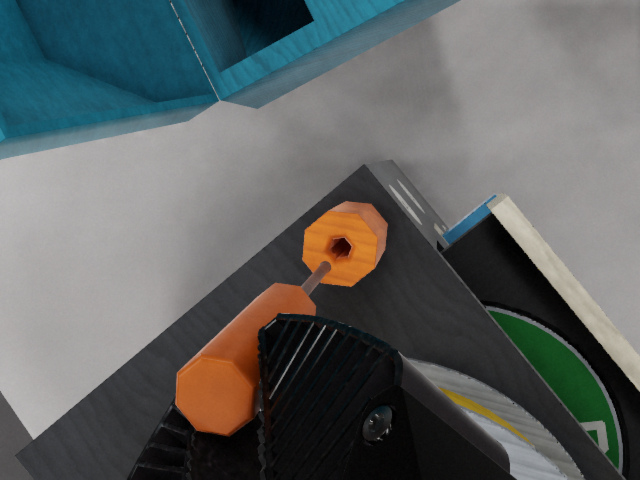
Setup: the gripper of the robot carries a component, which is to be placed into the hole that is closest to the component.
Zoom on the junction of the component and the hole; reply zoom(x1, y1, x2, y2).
zoom(270, 210, 370, 310)
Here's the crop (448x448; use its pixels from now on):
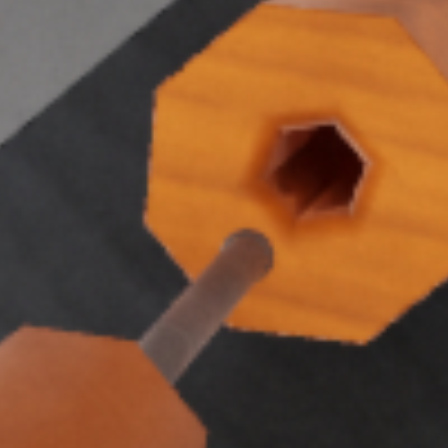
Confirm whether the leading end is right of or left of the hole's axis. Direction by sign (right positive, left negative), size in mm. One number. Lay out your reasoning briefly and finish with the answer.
Leading end at (252, 250), hole at (311, 174)
Gap along the axis ≈ 6.9 mm
Pushed straight in, it lands at (267, 234)
Its miss has a component of 44.1 px left
Scale that way ≈ 14.88 px/mm
Offset = 44.1 / 14.88 = 3.0 mm
Final answer: -3.0
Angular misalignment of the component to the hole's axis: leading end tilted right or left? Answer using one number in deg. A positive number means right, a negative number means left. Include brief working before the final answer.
Leading end at (252, 250)
30 mm back along its center line: (150, 369)
If it were straight, that would be at (175, 328)
The difference has a component of 25.1 px left
At about 17.53 px/mm, that's 25.1 / 17.53 = 1.4 mm
Its tail end leans asin(1.4 / 30) = 3° that way, so its leading end points right
Final answer: 3
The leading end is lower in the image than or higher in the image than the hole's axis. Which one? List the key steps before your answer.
Leading end at (252, 250), hole at (311, 174)
Gap along the axis ≈ 6.9 mm
Pushed straight in, it lands at (267, 234)
Its miss has a component of 61.6 px down in the image
Scale that way ≈ 14.87 px/mm
Offset = 61.6 / 14.87 = 4.1 mm
Final answer: lower
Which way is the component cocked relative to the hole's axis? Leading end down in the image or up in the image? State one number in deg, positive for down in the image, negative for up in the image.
-5
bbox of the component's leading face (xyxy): [225, 223, 279, 276]
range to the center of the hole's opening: 22.7 cm
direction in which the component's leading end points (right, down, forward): [0.20, -0.19, 0.96]
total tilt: 5 deg
